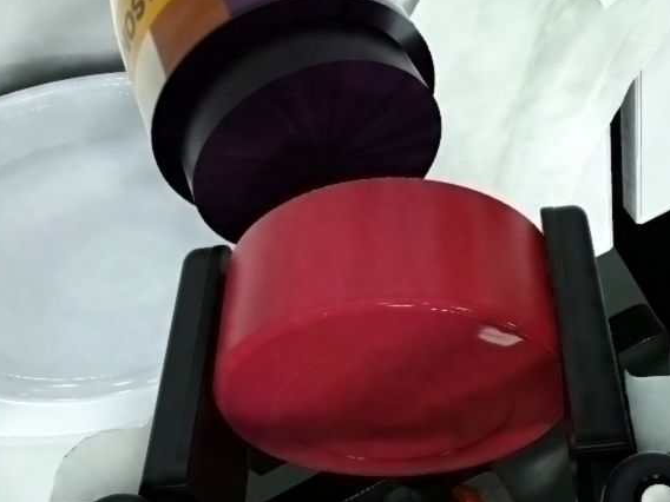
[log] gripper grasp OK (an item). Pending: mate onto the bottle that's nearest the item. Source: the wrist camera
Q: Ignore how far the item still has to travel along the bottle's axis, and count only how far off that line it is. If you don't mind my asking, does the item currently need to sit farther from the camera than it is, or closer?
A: closer
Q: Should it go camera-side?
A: Yes.
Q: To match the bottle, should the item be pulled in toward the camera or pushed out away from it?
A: Pulled in
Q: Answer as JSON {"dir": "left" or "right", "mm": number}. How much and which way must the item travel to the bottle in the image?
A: {"dir": "left", "mm": 1.6}
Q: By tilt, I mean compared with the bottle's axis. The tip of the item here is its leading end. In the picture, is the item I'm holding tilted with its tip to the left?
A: No
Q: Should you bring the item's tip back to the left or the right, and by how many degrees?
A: The left, 20°
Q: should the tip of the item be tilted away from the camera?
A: no
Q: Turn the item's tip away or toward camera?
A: toward
